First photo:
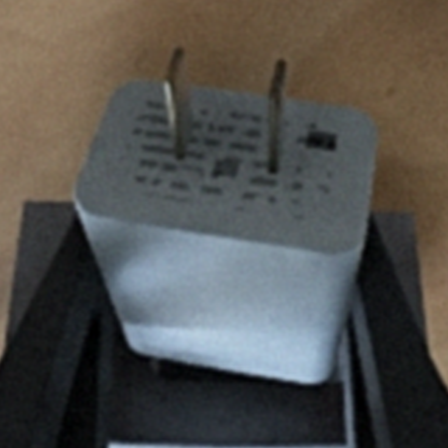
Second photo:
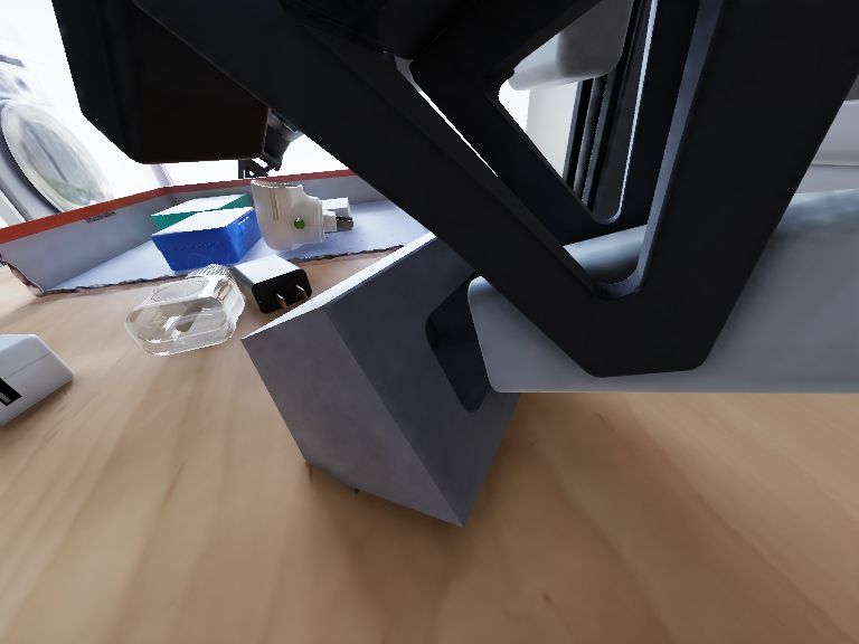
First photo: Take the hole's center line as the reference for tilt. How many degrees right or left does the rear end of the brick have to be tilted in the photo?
6° right.
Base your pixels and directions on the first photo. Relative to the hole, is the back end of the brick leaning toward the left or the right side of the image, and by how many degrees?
Toward the left side, 6 degrees
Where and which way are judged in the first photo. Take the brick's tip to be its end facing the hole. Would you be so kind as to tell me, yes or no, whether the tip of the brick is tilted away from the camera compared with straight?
No
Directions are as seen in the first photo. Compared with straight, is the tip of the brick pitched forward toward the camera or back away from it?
The tip is pitched forward toward the camera.
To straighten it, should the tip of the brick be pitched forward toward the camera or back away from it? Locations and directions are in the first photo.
The tip should be pitched back away from the camera.
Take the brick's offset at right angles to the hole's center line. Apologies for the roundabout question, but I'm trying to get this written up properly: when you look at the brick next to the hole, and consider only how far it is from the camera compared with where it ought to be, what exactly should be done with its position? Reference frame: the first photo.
Move it farther from the camera
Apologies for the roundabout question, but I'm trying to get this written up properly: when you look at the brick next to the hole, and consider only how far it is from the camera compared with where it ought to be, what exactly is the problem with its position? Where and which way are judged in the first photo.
It's too close to the camera
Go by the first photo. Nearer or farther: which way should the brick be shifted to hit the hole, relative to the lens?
Farther
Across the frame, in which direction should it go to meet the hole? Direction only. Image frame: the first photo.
right
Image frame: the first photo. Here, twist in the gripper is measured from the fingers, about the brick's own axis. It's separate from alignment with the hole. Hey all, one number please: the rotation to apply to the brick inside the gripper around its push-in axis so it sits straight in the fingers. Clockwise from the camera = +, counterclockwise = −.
-11°
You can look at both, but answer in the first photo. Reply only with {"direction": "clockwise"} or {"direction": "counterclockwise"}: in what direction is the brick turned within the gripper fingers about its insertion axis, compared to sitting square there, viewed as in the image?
{"direction": "clockwise"}
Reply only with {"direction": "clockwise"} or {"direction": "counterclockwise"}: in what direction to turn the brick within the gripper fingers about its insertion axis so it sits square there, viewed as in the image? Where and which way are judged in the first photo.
{"direction": "counterclockwise"}
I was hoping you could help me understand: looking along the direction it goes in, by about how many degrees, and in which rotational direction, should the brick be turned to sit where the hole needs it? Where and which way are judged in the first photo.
11° counterclockwise
